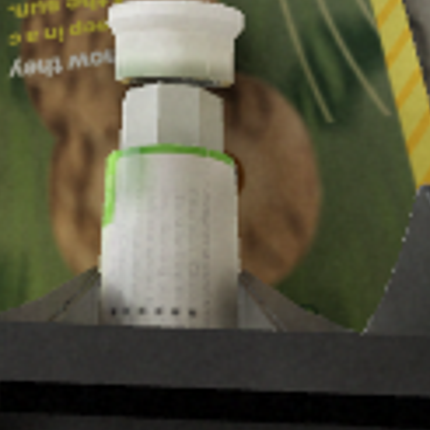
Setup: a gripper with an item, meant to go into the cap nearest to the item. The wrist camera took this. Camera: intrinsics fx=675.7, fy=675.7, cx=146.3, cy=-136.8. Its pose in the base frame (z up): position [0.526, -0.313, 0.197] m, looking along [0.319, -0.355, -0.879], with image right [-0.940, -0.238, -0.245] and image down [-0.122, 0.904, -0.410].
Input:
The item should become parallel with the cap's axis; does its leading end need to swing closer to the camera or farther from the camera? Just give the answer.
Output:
closer
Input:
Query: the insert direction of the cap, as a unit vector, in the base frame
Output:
[0.19, -0.98, 0.03]
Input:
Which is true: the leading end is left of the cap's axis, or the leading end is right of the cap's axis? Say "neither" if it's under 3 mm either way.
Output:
neither
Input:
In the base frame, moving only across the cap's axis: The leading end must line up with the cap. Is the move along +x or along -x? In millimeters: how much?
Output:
+x, 1 mm
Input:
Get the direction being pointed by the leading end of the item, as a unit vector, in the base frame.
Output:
[0.26, -0.94, -0.24]
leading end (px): (171, 101)
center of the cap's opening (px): (173, 82)
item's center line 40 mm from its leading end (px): (168, 300)
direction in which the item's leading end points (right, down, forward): [0.04, -0.78, 0.62]
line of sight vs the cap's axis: 85°
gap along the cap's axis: 5 mm
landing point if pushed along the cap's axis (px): (172, 80)
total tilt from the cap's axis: 16°
